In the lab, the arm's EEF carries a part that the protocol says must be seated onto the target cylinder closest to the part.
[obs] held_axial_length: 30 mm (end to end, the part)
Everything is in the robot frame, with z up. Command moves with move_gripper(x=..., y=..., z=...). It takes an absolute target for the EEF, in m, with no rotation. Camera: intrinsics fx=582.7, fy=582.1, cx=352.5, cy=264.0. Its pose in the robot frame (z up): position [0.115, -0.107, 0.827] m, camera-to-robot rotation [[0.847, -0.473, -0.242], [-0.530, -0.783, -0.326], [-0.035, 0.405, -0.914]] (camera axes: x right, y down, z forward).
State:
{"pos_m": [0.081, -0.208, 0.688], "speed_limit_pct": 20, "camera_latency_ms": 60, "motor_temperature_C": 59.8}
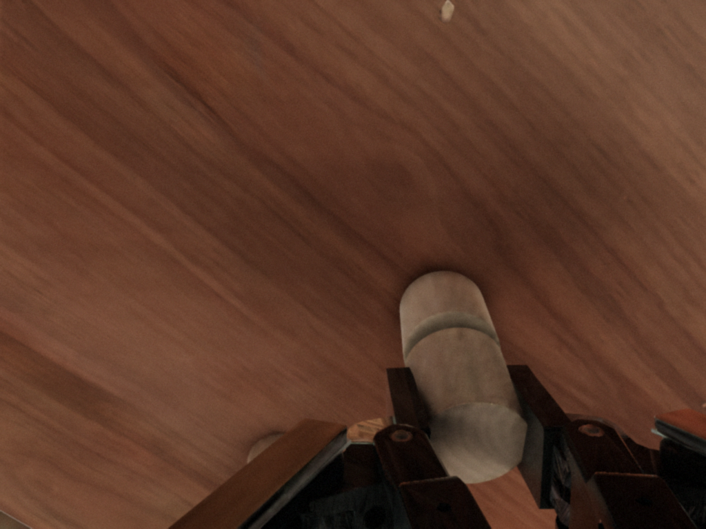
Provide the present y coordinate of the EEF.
-0.208 m

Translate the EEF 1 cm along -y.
move_gripper(x=0.081, y=-0.218, z=0.688)

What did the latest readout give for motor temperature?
59.8 C

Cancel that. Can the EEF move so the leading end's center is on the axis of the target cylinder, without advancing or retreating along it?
move_gripper(x=0.082, y=-0.207, z=0.688)
